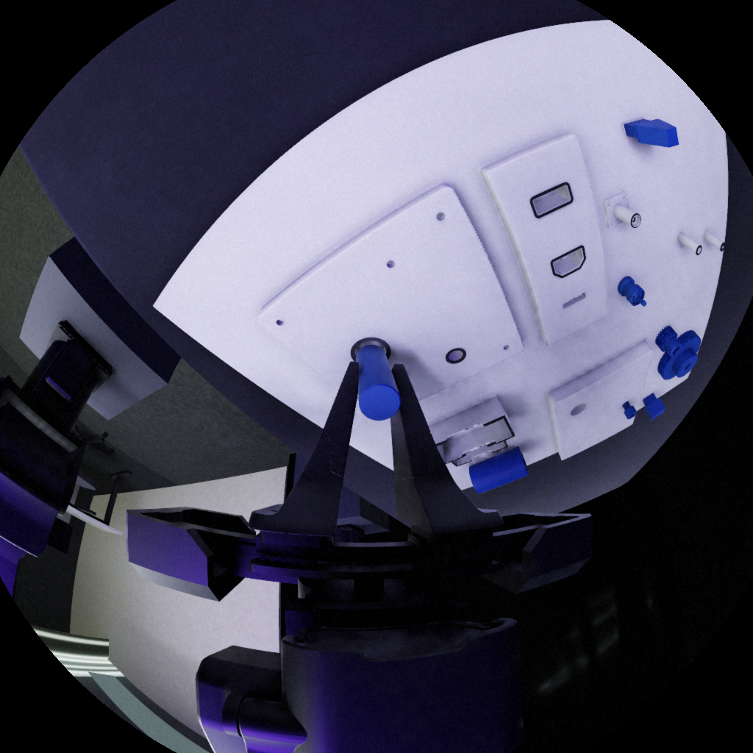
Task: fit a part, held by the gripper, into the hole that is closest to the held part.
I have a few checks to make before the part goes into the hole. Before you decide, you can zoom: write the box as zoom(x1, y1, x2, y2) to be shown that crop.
zoom(310, 320, 460, 470)
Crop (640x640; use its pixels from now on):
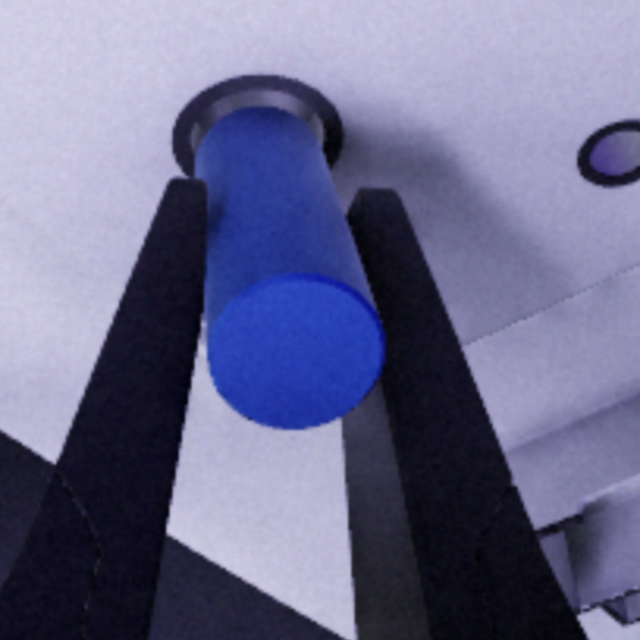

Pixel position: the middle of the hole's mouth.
(257, 140)

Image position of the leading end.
(259, 165)

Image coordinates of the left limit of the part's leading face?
(195, 171)

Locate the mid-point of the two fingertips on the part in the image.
(262, 198)

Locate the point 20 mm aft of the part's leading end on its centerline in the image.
(272, 228)

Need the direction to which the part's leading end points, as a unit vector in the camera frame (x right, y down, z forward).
[-0.09, -0.40, 0.91]

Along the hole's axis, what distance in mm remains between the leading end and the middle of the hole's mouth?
4 mm

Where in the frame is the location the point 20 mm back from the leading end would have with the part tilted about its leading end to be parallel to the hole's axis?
(268, 286)

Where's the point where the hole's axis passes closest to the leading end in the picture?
(259, 165)

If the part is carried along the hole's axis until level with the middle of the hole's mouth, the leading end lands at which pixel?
(257, 141)

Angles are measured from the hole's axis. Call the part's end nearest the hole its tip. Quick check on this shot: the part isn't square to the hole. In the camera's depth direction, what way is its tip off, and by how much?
Away from the camera, 23°

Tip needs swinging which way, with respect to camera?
Toward the camera.

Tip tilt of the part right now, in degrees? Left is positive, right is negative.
+3°

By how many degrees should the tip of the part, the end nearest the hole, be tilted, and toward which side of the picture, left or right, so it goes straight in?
3° to the right
